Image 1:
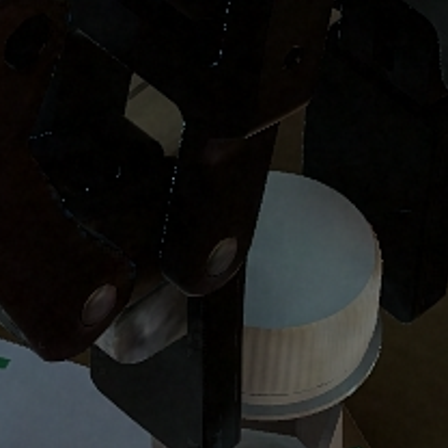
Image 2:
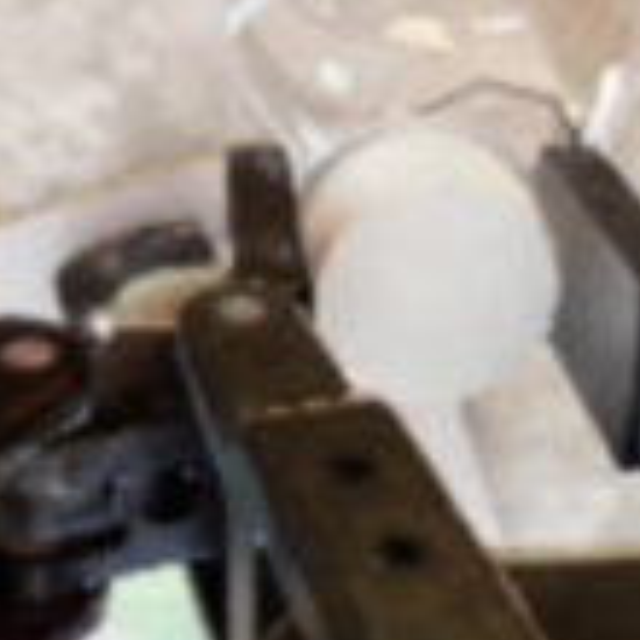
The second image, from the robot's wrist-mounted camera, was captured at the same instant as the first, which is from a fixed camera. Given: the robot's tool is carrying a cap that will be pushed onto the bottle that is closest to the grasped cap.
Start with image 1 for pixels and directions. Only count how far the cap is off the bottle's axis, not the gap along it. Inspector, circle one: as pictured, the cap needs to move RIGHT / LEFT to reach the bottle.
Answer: Left
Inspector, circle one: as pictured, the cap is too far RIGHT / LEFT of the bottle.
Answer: Right
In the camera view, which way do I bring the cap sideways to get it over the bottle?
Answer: To the left
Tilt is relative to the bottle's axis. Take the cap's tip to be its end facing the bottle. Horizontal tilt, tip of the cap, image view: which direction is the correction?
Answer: Right
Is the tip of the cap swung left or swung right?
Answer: It's swung left.
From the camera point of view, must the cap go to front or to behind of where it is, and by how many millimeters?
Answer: To front, 11.1 mm
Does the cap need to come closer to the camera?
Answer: Yes.
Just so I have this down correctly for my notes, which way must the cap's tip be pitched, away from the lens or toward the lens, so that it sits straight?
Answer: Toward
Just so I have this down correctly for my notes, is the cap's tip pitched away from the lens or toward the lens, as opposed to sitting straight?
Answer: Away
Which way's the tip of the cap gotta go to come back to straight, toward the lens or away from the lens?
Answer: Toward
